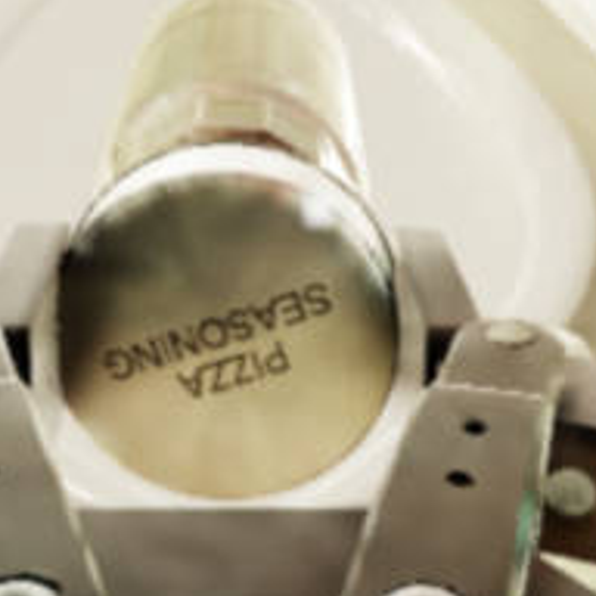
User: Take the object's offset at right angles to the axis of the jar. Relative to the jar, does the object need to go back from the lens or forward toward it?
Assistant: Forward toward the lens, 2.2 mm.

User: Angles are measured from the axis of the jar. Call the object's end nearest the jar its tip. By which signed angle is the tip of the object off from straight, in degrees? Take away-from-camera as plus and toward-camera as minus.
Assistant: +5°

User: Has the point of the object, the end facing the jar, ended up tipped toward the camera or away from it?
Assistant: Away from it

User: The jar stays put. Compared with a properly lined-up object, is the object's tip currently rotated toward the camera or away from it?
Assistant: The tip is rotated 5° away from the camera.

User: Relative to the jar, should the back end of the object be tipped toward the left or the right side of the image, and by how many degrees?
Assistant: Toward the right side, 2 degrees

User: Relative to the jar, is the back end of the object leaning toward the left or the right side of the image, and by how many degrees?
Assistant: Toward the left side, 2 degrees

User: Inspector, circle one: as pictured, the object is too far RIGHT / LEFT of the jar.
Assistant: Right

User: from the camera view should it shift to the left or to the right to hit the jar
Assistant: to the left
